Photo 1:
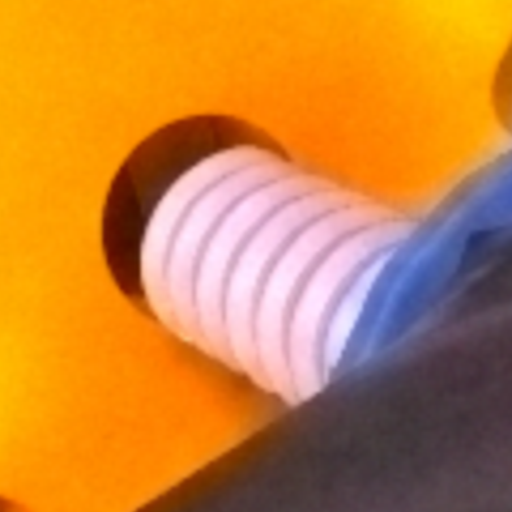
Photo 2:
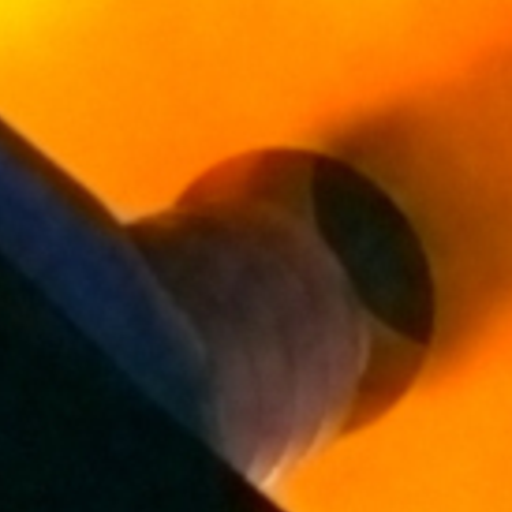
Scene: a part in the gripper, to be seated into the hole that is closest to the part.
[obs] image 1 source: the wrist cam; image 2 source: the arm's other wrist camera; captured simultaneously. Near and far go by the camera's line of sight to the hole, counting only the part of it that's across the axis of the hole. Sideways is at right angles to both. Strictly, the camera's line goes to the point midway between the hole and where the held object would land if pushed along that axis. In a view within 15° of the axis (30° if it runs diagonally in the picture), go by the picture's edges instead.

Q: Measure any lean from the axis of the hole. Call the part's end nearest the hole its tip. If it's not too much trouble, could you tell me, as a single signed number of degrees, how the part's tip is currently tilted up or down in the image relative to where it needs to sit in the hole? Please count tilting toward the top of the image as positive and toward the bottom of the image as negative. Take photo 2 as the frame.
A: -2°
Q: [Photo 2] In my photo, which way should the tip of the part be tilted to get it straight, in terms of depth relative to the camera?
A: Toward the camera
